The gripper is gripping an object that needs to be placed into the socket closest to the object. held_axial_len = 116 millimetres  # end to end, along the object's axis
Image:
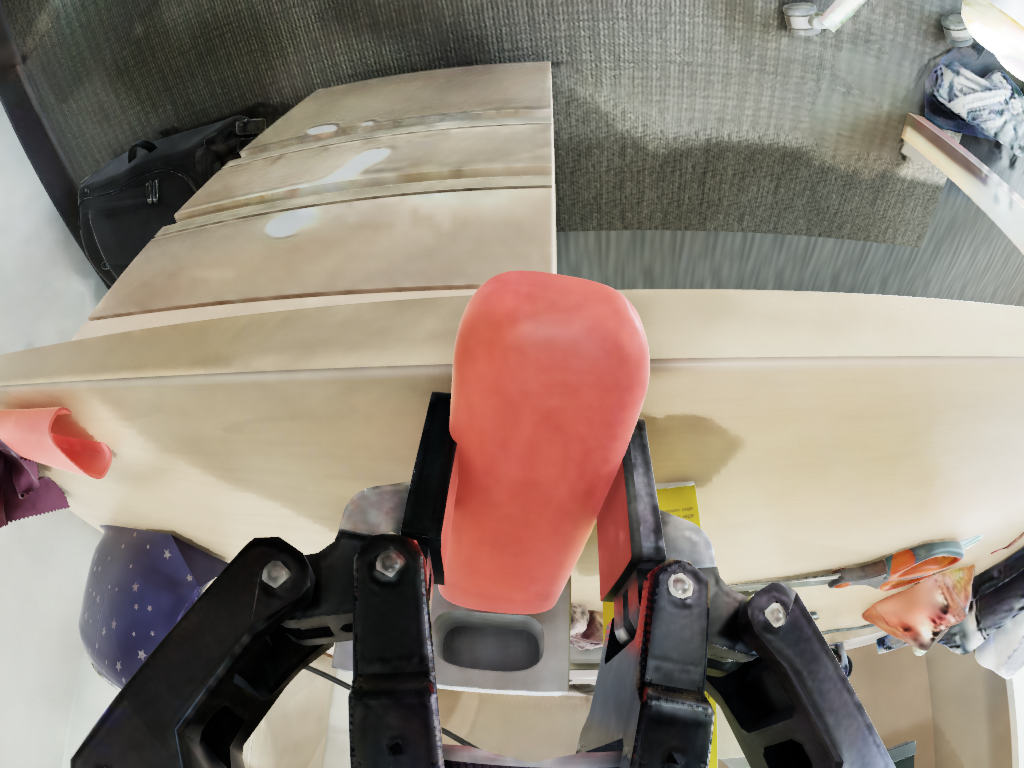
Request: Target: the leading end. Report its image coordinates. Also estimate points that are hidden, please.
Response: (498, 584)
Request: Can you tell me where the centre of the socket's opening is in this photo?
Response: (486, 641)
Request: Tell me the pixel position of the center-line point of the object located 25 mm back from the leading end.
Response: (506, 553)
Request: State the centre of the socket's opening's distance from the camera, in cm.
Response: 18.5 cm
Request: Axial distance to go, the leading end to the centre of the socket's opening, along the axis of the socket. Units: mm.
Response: Unclear when looking along the axis: roughly 16 to 35 mm. A side view would help.
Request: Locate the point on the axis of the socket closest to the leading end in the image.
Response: (484, 633)
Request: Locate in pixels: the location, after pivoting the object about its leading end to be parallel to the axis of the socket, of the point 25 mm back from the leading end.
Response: (496, 563)
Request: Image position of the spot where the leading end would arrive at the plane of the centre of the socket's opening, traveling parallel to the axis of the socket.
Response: (499, 597)
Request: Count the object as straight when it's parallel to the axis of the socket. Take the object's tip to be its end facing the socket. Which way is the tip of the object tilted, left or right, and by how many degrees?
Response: Left, 7 degrees
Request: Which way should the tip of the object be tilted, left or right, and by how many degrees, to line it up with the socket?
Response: Right, 7 degrees
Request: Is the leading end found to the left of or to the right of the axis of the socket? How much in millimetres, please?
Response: 5 mm right
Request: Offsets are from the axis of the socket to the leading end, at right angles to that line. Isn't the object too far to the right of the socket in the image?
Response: Yes
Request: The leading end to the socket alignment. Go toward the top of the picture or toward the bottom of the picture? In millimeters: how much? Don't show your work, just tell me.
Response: 18 mm down
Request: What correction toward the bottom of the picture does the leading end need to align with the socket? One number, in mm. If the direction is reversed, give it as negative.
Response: 18
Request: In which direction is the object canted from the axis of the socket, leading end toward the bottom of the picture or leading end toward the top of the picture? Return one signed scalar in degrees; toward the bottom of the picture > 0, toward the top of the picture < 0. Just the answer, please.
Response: 8
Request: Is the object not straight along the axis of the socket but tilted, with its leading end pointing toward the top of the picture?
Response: no
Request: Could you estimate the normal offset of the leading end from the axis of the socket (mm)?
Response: 18
